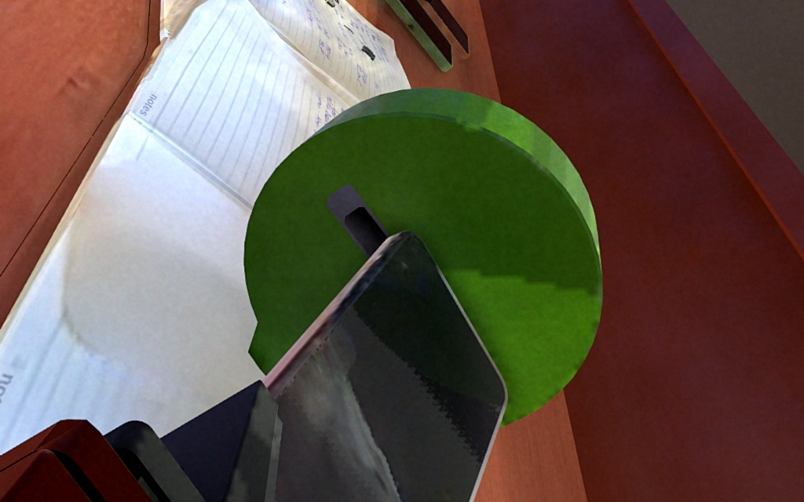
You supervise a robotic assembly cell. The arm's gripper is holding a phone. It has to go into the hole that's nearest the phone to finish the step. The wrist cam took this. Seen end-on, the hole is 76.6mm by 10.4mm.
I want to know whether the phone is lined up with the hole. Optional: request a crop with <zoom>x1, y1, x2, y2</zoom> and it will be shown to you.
<zoom>230, 22, 710, 502</zoom>
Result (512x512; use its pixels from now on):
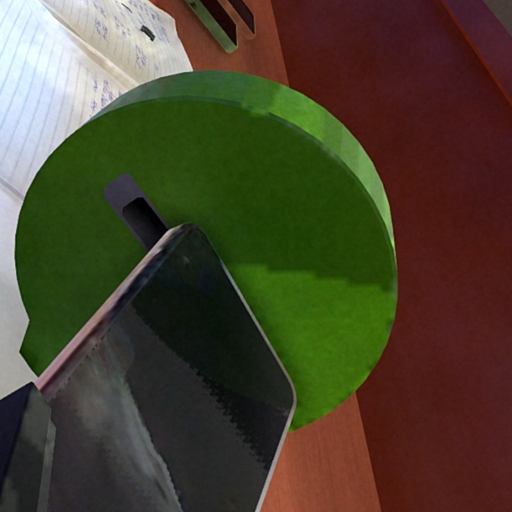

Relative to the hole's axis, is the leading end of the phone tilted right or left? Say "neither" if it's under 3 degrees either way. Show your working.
Leading end at (239, 310)
50 mm back along its center line: (190, 398)
If it were straight, that would be at (213, 398)
The difference has a component of 21.6 px left
At about 3.53 px/mm, that's 21.6 / 3.53 = 6.1 mm
Its rear end leans asin(6.1 / 50) = 7° that way, so its leading end points right
Answer: Right

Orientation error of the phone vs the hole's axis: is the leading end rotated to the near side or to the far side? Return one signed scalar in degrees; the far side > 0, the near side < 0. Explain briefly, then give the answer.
If it were straight, the phone would be seen about 31° from end-on
It's seen about 35° from end-on
Its rear end leans 35 - 31 = 4° to the far side, so its leading end points to the near side
Answer: -4

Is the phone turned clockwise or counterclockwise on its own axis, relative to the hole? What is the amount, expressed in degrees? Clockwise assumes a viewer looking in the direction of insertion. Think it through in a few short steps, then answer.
Across its leading end, its midline runs from (190, 227) to (285, 389)
Matched to the hole, that would run from (182, 231) to (293, 386)
So it's rolled about 6° clockwise
Answer: Clockwise, 6 degrees

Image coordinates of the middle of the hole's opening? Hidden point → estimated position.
(195, 288)

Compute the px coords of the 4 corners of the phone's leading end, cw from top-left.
(179, 232), (201, 222), (296, 386), (273, 392)

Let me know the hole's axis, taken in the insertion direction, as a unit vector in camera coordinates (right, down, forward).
[0.21, -0.42, 0.88]

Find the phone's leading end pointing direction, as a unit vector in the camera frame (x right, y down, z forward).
[0.34, -0.42, 0.84]

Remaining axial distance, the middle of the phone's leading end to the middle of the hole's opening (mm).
5.1 mm

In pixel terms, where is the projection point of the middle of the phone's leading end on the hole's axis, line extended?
(193, 295)

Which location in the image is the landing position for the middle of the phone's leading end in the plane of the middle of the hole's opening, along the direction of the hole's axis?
(241, 303)
